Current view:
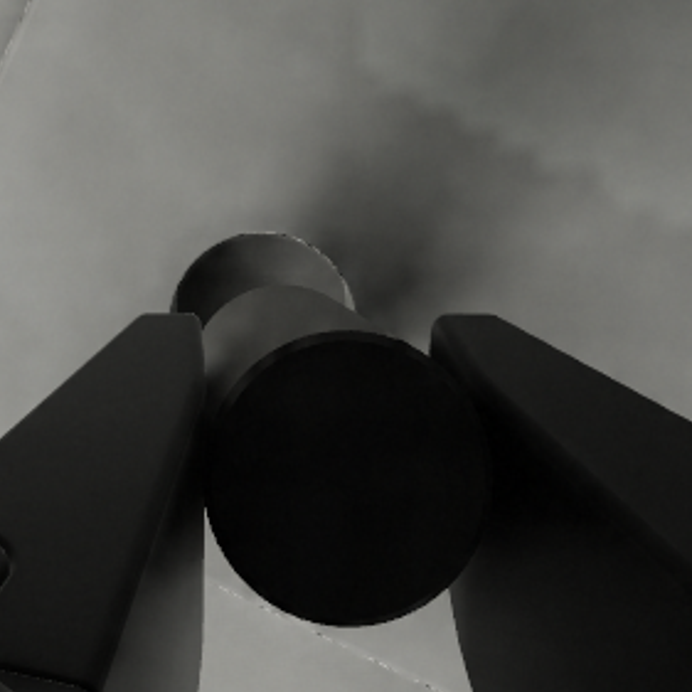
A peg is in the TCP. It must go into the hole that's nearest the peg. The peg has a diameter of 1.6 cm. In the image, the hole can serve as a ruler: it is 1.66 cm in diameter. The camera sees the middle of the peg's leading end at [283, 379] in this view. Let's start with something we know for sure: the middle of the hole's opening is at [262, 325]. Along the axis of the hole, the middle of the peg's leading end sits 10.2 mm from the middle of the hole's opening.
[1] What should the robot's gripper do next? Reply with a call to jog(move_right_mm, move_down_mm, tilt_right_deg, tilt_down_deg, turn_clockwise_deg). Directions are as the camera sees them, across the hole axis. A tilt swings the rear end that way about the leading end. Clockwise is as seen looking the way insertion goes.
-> jog(-1.6, -2.7, -3, 6, 0)
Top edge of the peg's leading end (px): [282, 284]
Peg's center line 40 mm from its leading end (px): [331, 452]
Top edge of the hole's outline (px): [262, 232]
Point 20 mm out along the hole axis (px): [266, 372]
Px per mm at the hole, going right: 11.0
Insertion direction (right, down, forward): [0.04, -0.01, 1.00]
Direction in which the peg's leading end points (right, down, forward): [0.00, 0.10, 1.00]
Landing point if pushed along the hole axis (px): [280, 354]
